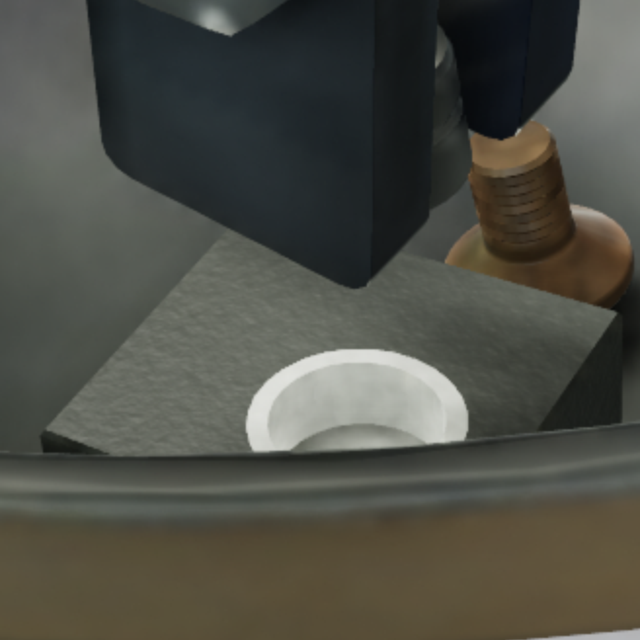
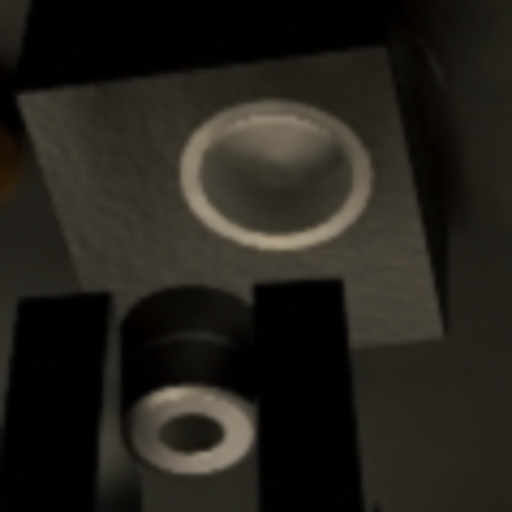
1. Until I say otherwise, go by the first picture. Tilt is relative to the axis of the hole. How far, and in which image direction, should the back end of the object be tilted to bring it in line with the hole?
6° to the right
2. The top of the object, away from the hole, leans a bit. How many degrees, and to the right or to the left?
6° to the left
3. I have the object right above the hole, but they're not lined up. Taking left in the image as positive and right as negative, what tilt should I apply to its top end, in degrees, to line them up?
-6°
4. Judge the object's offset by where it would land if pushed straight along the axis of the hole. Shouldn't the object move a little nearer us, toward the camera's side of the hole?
Yes
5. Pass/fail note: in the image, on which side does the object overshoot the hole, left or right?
Right
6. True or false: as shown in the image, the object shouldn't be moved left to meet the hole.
False
